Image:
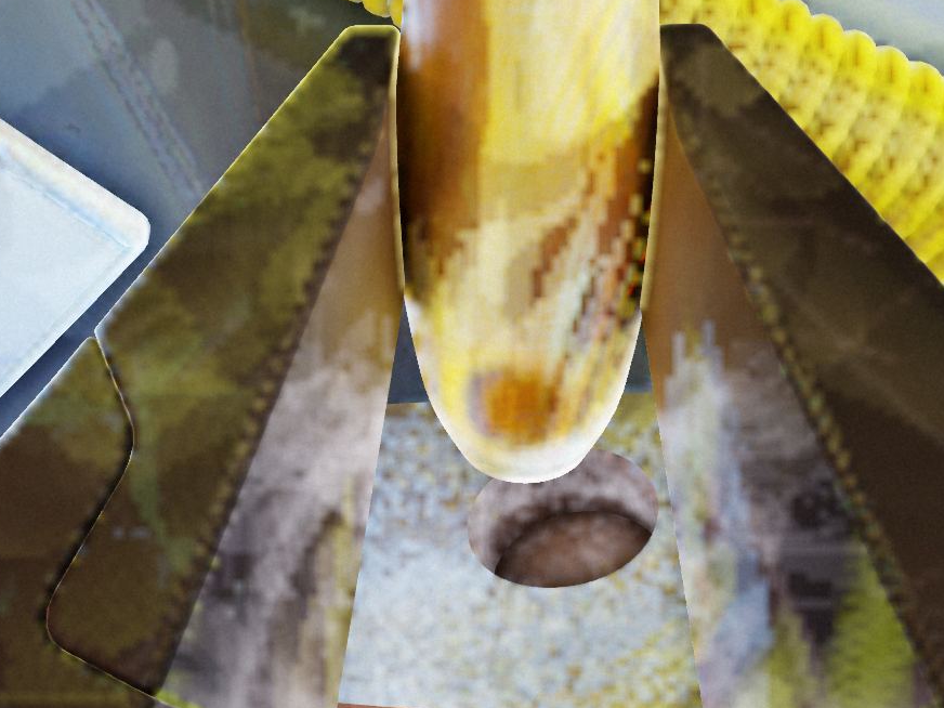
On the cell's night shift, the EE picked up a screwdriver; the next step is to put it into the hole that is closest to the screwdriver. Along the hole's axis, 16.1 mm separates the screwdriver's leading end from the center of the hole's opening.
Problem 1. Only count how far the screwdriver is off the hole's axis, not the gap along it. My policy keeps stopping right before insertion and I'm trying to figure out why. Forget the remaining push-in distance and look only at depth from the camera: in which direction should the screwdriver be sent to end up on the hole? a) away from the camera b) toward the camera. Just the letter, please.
a
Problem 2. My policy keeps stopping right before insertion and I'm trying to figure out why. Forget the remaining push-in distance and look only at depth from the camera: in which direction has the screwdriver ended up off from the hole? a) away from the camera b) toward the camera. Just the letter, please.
b
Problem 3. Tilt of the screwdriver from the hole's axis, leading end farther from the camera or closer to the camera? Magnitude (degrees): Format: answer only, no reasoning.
2.7° farther
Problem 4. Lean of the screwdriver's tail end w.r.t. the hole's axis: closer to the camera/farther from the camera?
closer
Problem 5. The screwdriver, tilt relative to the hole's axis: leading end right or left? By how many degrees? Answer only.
11.5° left
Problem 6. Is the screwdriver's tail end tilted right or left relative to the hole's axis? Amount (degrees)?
11.5° right
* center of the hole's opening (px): (560, 512)
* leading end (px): (527, 447)
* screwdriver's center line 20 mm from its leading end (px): (526, 287)
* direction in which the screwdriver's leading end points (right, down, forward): [0.05, 0.78, 0.62]
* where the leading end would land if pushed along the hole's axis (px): (556, 547)
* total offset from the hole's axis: 5 mm
